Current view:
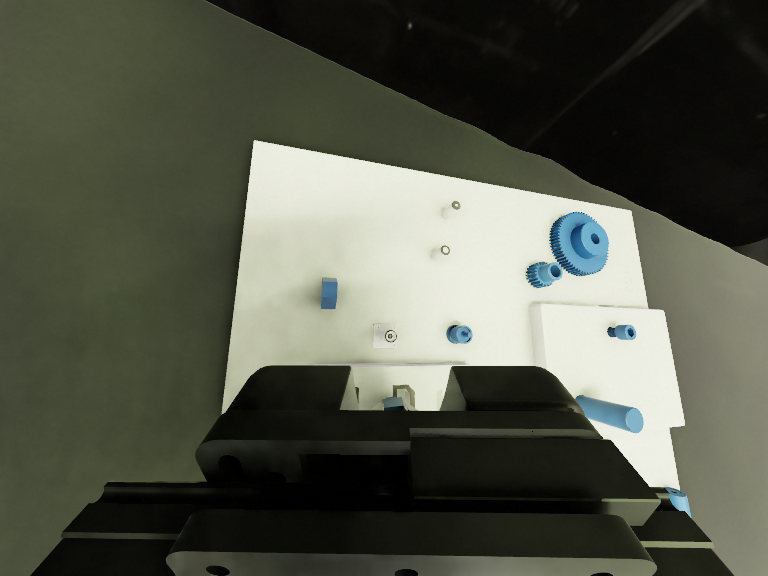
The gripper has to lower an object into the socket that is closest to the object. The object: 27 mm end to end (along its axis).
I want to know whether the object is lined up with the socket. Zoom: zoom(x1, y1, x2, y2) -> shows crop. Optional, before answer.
zoom(350, 370, 450, 470)
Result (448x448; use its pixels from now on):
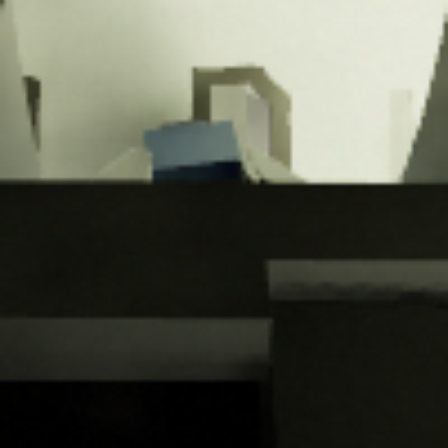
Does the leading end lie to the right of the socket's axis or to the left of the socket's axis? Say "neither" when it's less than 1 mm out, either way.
left
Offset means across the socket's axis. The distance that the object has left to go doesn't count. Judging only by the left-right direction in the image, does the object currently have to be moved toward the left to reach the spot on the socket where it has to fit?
No
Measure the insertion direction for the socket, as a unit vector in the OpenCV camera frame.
[-0.26, 0.17, 0.95]
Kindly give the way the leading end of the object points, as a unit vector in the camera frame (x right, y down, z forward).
[0.00, 0.13, 0.99]
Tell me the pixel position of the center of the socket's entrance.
(241, 148)
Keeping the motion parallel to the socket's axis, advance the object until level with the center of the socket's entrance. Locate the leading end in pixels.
(185, 170)
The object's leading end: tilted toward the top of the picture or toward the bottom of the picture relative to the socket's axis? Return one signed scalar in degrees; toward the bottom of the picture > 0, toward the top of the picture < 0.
-2.5
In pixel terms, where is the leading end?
(194, 179)
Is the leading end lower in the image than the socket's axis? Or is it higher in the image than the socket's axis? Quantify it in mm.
lower, 2.6 mm
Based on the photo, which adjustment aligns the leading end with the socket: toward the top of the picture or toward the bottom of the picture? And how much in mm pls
up, 2.6 mm
